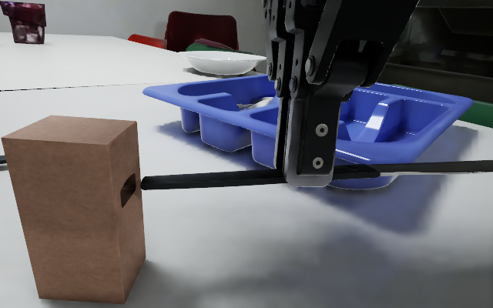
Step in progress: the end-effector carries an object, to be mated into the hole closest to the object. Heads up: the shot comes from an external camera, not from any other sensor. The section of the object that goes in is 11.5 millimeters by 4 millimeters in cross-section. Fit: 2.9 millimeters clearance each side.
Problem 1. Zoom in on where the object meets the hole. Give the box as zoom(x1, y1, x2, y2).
zoom(90, 140, 210, 260)
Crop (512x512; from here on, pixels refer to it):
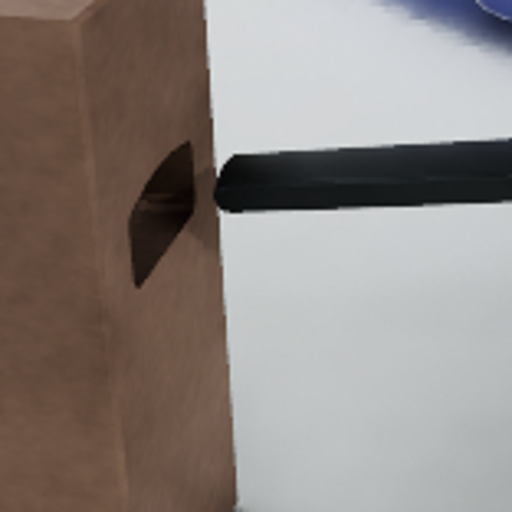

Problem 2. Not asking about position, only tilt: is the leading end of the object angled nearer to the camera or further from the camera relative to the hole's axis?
Nearer

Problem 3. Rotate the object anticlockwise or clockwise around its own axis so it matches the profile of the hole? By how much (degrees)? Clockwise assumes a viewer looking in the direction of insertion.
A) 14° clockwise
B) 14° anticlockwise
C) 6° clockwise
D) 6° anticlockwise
D

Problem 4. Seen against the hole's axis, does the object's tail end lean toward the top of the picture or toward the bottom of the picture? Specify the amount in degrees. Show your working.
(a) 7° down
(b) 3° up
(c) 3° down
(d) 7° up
Leading end at [217, 182]
20 mm back along its center line: [411, 171]
If it were straight, that would be at [408, 195]
The difference has a component of 24.3 px toward the top of the picture
At about 9.51 px/mm, that's 24.3 / 9.51 = 2.6 mm
Its tail end leans asin(2.6 / 20) = 7° that way, so its leading end points toward the bottom of the picture
Answer: d

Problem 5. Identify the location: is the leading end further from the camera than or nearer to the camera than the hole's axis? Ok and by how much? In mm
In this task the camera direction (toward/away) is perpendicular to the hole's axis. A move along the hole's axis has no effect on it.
6.1 mm further

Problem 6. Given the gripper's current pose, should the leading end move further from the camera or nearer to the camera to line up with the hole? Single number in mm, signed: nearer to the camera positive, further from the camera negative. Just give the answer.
6.1

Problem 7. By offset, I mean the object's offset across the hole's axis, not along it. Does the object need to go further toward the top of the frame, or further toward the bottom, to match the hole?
Further toward the bottom

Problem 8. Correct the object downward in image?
Yes
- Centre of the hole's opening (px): [163, 207]
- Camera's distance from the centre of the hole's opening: 14.6 cm
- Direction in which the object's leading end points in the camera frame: [-0.98, 0.04, -0.17]
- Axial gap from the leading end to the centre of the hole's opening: 3.1 mm
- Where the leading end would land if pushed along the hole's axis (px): [187, 180]
